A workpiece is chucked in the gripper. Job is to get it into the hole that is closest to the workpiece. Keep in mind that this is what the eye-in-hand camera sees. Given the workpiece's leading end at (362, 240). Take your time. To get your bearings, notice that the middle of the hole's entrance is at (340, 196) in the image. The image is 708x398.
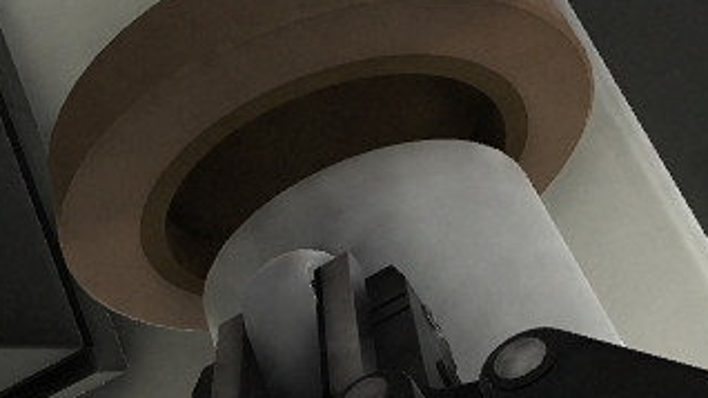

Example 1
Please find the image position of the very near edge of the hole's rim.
(300, 95)
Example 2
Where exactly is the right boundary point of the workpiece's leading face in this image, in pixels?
(511, 176)
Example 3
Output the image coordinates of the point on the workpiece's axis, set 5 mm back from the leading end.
(370, 257)
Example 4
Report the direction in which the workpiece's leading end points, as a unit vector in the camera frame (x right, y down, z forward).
[-0.34, -0.78, 0.52]
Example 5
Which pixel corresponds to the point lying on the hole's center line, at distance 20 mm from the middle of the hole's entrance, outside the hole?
(368, 268)
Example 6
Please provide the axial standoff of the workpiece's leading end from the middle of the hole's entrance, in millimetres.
8.7
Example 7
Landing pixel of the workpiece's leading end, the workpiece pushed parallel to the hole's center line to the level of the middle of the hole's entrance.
(351, 210)
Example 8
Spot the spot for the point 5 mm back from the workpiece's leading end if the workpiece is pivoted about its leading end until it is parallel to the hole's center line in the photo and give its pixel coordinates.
(369, 257)
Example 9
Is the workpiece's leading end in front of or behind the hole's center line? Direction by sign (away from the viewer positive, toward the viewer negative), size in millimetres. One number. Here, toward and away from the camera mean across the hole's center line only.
7.9
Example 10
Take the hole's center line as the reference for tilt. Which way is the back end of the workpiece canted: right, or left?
It's canted right.
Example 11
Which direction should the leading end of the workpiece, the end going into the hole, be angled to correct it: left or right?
right
